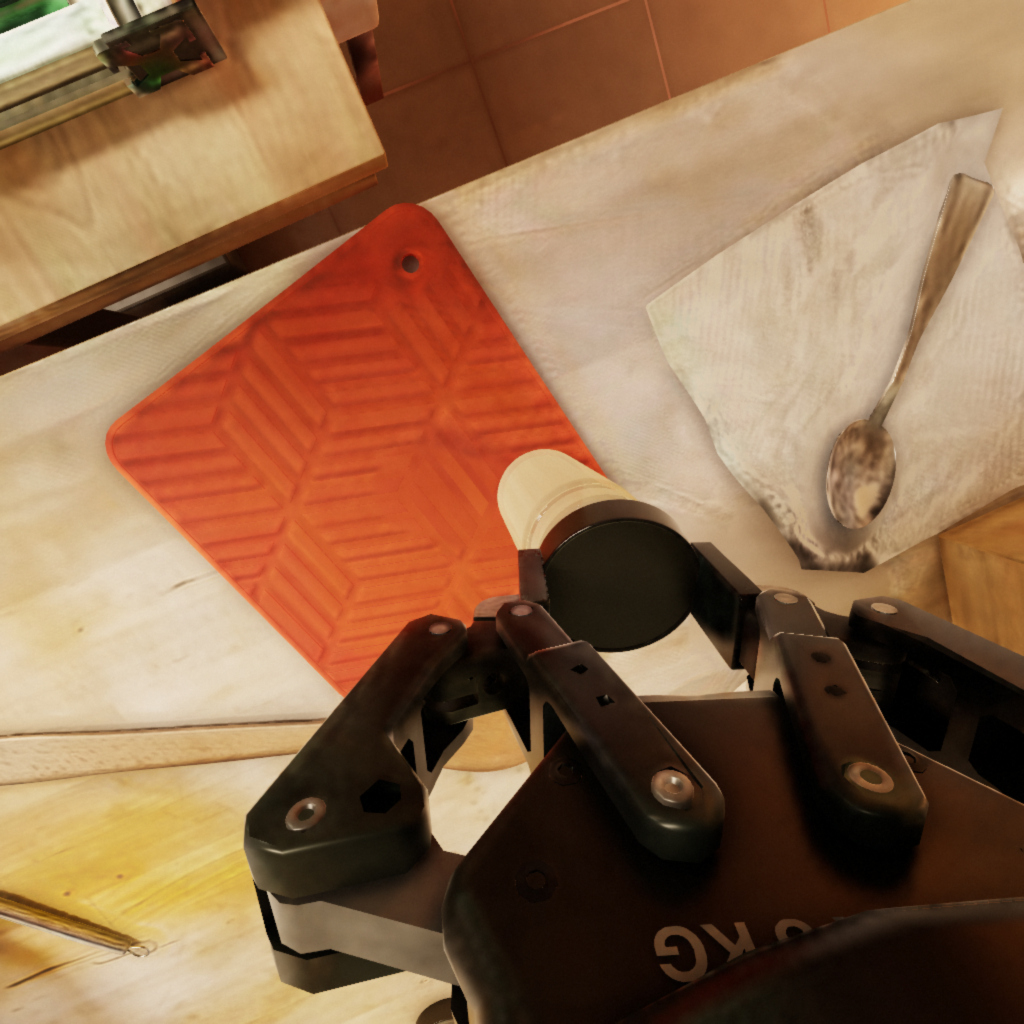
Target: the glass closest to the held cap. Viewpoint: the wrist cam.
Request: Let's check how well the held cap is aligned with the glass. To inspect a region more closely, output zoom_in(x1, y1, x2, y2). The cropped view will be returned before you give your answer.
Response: zoom_in(520, 450, 780, 710)
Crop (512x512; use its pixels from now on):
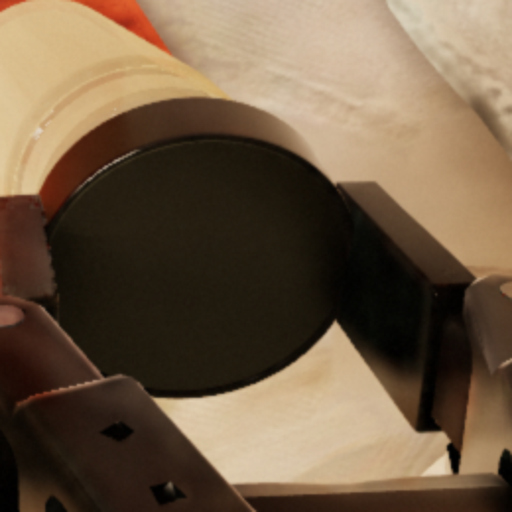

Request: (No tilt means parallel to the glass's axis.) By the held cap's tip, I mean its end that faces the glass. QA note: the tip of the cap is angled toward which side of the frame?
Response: Right

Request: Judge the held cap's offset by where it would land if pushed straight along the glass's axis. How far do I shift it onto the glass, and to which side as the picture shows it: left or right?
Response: 1 mm to the left

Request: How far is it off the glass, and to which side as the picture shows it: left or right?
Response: 1 mm to the right

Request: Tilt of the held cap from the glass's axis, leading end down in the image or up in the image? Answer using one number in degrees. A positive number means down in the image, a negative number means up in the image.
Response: -13

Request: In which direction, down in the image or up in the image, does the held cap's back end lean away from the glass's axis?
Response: down

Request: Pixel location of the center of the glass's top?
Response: (161, 216)

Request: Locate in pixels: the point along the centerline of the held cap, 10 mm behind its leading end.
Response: (193, 269)

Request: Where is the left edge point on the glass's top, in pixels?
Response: (29, 222)

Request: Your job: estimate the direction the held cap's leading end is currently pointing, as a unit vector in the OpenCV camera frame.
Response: [-0.02, -0.46, 0.89]

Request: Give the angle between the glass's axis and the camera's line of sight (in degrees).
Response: 26°

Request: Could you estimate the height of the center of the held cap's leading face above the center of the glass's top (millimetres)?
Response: 8 mm

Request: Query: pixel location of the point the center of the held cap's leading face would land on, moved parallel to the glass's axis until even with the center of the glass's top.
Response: (166, 217)

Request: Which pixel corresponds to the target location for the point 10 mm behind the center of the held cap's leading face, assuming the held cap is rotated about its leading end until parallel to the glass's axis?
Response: (201, 255)

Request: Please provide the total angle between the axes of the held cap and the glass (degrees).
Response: 15°
